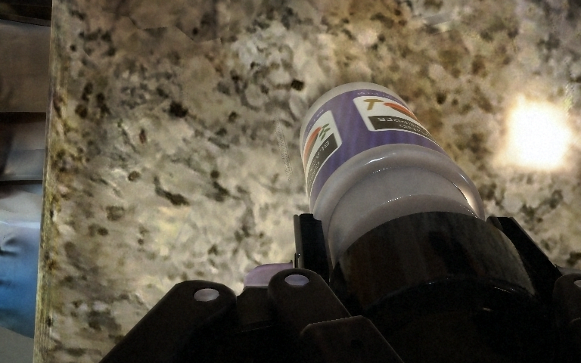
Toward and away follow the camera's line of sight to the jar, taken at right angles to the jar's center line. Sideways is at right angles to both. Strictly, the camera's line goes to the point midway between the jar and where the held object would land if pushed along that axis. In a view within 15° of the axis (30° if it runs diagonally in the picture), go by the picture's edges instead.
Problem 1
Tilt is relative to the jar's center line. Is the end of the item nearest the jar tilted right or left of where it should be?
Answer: right

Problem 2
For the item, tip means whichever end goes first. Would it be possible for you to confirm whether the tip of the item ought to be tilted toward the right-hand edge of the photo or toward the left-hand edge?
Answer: It ought to be tilted toward the left-hand edge.

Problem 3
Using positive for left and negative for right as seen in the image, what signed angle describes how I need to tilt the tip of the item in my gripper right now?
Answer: 5°

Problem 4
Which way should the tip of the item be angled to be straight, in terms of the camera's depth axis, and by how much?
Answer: Away from the camera, 10°

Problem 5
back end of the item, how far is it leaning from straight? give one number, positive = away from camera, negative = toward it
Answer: +10°

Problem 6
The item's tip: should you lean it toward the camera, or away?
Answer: away

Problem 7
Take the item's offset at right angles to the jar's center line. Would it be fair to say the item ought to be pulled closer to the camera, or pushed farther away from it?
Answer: pulled
